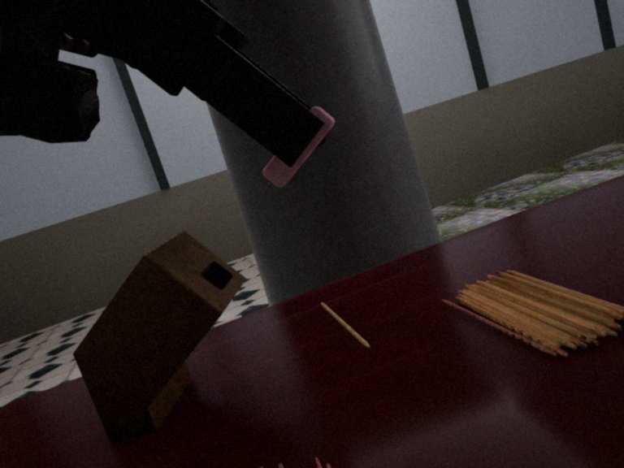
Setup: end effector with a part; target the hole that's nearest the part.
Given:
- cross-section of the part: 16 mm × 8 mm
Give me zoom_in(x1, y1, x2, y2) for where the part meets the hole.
zoom_in(140, 60, 380, 300)
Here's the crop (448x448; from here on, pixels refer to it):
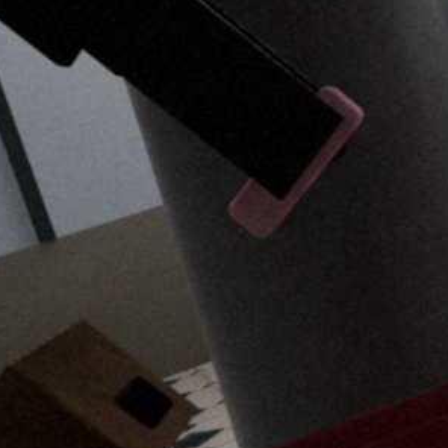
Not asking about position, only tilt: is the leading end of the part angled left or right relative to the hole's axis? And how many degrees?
1 degree left
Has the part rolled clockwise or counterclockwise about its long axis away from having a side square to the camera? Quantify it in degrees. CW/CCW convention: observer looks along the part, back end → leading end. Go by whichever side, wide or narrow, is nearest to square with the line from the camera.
2 degrees clockwise
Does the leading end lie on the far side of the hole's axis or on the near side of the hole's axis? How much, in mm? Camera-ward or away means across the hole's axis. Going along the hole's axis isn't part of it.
1 mm to the far side
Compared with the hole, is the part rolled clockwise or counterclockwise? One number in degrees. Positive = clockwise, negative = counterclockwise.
-1
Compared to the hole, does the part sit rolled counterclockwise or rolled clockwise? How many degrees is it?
1 degree counterclockwise
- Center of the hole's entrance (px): (144, 401)
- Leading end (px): (249, 222)
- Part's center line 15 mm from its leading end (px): (305, 152)
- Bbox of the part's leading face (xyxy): [223, 202, 273, 244]
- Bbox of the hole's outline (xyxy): [110, 374, 175, 432]
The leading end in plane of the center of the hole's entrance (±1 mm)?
No
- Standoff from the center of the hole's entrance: 37 mm
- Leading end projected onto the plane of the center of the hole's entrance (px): (126, 385)
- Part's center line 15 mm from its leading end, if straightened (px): (303, 150)
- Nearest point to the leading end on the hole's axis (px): (269, 239)
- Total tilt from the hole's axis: 1 degree
